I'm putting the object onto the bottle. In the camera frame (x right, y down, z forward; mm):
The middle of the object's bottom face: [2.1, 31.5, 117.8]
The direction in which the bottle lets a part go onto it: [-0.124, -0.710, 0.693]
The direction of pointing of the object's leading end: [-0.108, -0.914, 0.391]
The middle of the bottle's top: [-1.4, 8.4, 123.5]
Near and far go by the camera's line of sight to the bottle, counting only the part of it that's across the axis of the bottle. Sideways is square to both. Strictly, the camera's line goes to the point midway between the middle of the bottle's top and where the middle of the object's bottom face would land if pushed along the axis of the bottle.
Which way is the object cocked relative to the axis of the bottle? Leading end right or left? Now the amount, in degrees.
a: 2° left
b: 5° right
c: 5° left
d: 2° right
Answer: d

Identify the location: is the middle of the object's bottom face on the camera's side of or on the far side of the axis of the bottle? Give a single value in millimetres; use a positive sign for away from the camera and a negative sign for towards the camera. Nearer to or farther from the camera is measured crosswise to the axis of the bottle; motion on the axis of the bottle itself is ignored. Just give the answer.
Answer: 12

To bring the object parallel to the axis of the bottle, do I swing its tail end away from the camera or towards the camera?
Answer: Towards
